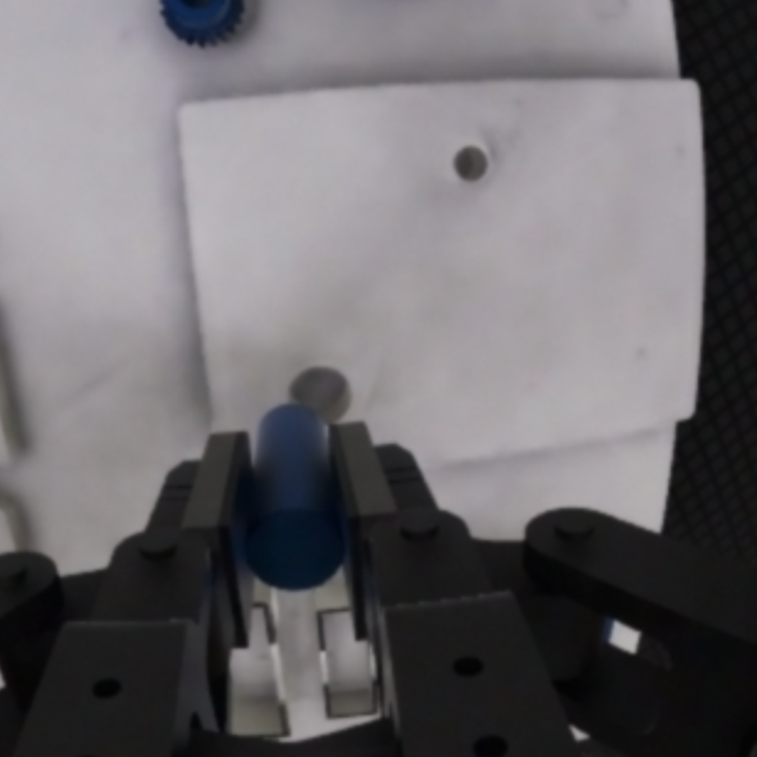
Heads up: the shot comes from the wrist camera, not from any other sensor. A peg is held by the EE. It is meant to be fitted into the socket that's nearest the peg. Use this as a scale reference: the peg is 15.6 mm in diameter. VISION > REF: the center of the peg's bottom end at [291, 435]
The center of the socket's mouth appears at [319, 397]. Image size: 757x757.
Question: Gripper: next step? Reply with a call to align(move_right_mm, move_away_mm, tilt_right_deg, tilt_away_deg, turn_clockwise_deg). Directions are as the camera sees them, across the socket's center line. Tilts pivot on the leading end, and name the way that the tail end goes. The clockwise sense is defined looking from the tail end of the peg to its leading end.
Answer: align(7.9, 4.1, 0, 2, 0)
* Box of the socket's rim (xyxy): [288, 367, 351, 426]
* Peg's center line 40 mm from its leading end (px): [293, 524]
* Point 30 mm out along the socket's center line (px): [327, 443]
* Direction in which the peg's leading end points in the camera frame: [-0.01, -0.14, 0.99]
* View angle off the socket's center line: 21°
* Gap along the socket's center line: 33 mm
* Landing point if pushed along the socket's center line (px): [289, 386]
